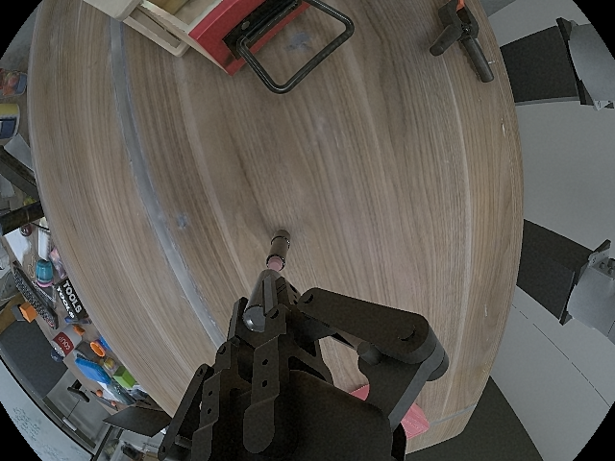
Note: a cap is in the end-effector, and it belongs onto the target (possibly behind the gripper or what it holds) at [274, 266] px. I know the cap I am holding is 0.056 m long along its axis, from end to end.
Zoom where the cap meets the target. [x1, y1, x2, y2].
[220, 230, 320, 330]
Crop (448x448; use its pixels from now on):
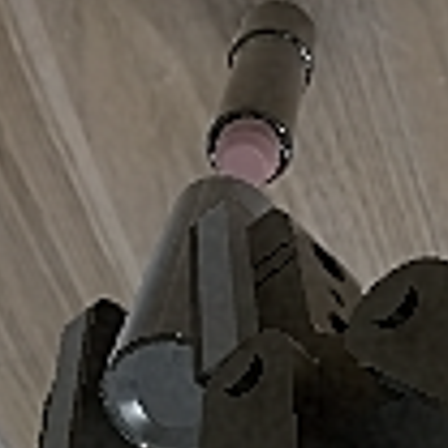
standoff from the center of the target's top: 13.1 mm
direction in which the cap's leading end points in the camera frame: [-0.04, -0.19, 0.98]
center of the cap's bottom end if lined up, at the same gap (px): [235, 199]
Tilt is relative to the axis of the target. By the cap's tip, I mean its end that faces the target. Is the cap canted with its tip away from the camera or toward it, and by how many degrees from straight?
Tip away from the camera, 7.2°
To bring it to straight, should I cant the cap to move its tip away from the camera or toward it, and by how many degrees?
Tip toward the camera, 7.2°
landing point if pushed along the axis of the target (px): [233, 191]
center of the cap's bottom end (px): [224, 226]
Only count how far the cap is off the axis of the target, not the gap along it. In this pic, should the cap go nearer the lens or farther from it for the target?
Nearer
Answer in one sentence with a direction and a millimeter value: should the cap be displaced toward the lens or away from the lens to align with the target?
It should be displaced 5.7 mm toward the lens.
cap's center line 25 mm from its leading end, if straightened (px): [202, 308]
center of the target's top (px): [244, 165]
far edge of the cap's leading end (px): [211, 274]
